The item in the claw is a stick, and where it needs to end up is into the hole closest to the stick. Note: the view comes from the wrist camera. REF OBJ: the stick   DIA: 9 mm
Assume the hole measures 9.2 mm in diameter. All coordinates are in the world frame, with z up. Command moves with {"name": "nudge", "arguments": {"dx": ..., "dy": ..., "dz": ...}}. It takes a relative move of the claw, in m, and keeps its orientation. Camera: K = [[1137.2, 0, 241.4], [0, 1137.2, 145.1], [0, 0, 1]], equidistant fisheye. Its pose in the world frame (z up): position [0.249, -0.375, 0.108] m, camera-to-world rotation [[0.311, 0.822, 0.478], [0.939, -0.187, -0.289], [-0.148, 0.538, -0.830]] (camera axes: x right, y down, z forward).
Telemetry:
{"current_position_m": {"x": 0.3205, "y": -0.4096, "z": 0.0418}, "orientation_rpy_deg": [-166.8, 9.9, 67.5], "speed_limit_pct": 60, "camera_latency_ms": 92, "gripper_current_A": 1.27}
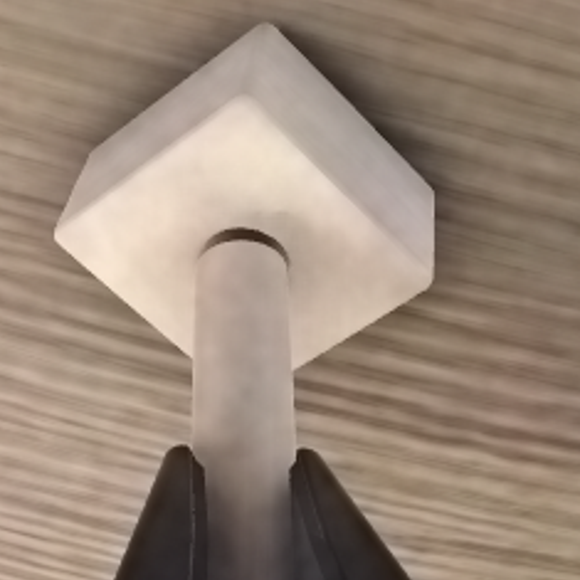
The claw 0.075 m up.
{"name": "nudge", "arguments": {"dx": 0.0000, "dy": 0.0000, "dz": 0.0750}}
